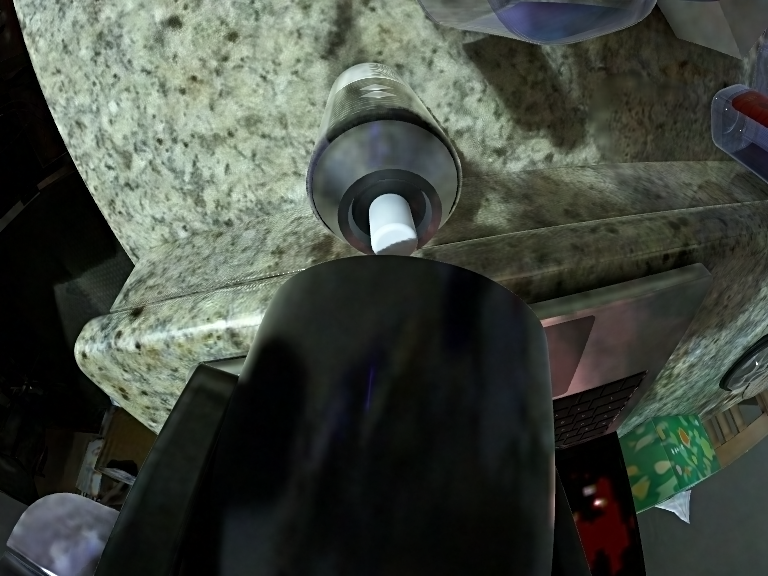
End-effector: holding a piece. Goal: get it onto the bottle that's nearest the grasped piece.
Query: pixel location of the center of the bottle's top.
[395, 245]
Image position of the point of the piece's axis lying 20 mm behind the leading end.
[386, 462]
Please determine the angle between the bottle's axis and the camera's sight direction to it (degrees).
37
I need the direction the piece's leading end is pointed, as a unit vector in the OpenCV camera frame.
[0.16, -0.75, 0.65]
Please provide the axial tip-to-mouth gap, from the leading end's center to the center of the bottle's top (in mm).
34.6
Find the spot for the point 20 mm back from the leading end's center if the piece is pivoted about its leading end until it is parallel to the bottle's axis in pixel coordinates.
[417, 459]
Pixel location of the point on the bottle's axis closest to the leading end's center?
[413, 357]
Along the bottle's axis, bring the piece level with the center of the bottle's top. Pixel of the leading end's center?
[388, 244]
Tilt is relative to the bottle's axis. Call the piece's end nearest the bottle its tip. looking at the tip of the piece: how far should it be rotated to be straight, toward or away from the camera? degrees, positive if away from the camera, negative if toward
+4°
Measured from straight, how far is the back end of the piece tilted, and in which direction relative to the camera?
4°, away from the camera
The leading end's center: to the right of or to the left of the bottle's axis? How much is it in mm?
1.8 mm left
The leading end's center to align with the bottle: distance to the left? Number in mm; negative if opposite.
-1.8
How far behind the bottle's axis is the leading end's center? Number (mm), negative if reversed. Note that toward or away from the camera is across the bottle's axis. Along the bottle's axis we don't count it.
-0.6
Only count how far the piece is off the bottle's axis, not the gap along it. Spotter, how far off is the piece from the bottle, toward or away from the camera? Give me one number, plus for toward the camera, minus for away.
+0.6 mm
